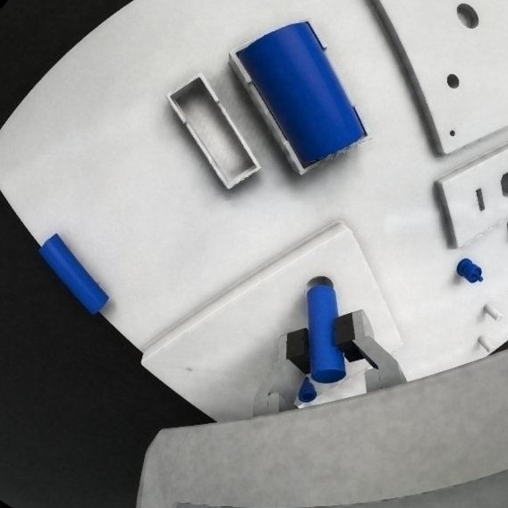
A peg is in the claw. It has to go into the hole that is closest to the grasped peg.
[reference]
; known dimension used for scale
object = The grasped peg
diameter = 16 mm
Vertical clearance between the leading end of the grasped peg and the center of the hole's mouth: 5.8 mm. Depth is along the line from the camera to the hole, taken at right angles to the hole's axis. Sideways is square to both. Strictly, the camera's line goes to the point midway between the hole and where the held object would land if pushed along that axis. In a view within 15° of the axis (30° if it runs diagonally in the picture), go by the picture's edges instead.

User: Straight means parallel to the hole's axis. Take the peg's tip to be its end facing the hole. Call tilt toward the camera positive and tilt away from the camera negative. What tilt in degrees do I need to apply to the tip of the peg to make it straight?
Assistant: -12.7°
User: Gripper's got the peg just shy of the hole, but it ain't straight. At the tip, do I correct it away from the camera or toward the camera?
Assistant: Away
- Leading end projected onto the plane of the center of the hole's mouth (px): (318, 289)
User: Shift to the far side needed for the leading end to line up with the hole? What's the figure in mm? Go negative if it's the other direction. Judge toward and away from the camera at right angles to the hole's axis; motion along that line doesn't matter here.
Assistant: 0.5
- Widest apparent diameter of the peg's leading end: 29 px
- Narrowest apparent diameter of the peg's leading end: 19 px
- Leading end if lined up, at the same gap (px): (321, 294)
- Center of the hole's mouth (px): (319, 289)
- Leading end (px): (321, 294)
